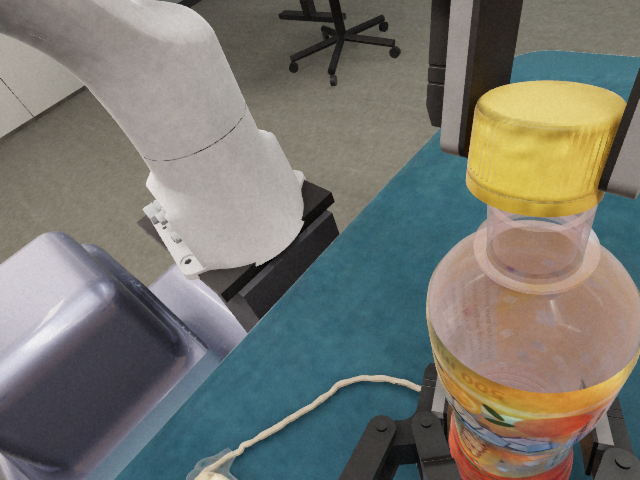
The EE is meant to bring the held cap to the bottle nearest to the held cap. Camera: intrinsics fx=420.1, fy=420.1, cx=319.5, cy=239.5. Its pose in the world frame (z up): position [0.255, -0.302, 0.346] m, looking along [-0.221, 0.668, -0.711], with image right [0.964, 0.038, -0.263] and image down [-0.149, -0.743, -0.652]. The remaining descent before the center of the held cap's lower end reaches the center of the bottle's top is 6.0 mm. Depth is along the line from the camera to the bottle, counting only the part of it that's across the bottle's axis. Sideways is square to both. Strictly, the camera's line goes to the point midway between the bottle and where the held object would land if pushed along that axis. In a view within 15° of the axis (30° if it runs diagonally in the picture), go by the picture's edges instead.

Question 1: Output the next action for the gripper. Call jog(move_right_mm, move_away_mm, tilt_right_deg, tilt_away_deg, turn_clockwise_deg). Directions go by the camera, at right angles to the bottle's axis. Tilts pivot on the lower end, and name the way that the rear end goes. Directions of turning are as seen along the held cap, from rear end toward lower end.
jog(2.4, 1.9, -4, -13, 0)

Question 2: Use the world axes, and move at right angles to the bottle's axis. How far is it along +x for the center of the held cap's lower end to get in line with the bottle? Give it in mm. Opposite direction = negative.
2.9

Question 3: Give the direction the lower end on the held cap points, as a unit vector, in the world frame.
[-0.14, -0.19, -0.97]

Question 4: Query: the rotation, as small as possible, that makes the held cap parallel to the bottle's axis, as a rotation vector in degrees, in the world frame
[11, -8, 0]

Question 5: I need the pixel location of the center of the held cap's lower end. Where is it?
(531, 182)

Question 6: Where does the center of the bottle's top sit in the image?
(540, 195)

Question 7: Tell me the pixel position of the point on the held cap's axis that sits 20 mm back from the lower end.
(548, 101)

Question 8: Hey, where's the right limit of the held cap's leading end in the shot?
(604, 190)

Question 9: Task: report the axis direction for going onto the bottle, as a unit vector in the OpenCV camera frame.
[0.26, 0.65, 0.71]

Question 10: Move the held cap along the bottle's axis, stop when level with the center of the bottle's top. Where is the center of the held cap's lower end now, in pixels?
(529, 199)

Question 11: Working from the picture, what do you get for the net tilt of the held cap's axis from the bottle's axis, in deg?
14°
